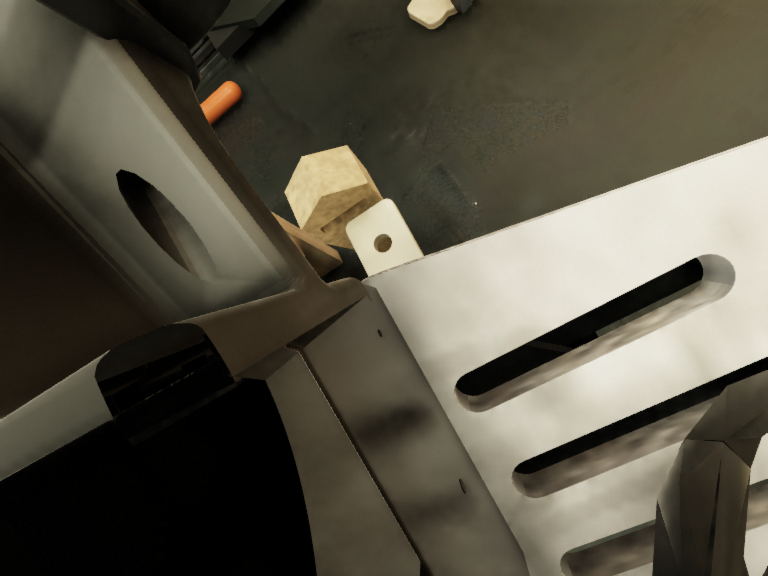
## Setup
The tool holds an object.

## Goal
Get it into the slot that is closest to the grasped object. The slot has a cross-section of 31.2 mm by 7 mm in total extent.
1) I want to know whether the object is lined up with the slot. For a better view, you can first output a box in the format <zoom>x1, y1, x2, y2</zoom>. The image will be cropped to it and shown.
<zoom>300, 150, 430, 280</zoom>
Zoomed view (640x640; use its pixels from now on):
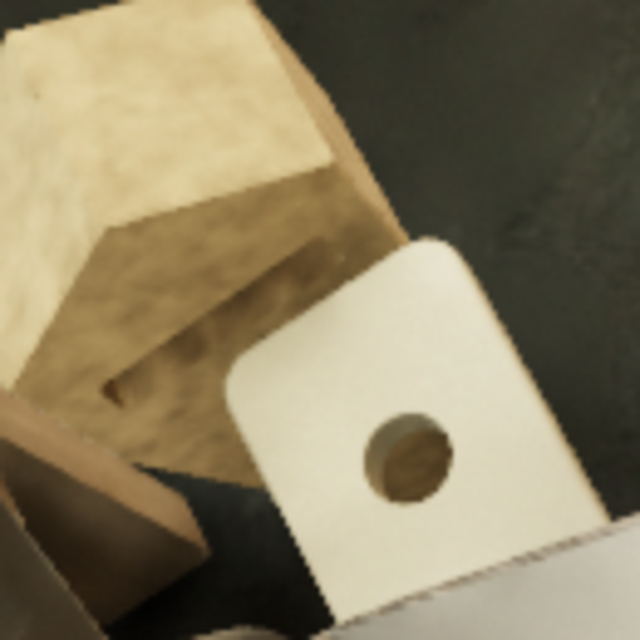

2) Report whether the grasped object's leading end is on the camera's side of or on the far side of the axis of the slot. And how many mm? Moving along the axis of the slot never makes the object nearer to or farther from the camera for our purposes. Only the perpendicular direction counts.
0.5 mm to the camera's side
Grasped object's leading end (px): (332, 304)
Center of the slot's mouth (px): (220, 325)
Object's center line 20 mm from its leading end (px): (410, 452)
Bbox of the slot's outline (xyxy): [94, 232, 346, 411]
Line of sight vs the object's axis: 62 degrees
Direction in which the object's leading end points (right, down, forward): [-0.44, -0.86, 0.27]
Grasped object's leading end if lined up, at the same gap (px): (236, 357)
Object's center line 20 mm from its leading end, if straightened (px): (408, 446)
